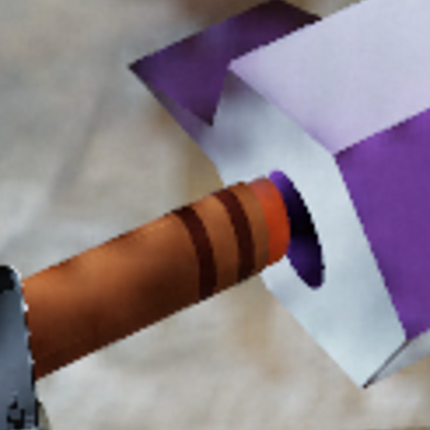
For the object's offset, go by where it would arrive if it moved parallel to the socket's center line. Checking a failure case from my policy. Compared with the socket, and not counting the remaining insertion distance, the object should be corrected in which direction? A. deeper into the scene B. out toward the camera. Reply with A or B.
A
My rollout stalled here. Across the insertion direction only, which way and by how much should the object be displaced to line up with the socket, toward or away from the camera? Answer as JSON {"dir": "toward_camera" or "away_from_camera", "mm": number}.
{"dir": "away_from_camera", "mm": 11.9}
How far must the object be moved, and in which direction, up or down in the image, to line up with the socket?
2.5 mm down
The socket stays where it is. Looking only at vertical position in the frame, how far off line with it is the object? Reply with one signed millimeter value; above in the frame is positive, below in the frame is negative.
+2.5 mm
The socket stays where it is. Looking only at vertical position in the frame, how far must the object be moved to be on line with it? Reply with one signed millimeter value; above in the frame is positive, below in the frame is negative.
-2.5 mm
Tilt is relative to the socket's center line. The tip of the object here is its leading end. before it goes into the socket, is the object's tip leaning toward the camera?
no
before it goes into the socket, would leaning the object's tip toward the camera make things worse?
no
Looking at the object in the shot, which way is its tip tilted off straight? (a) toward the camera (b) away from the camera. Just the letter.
b
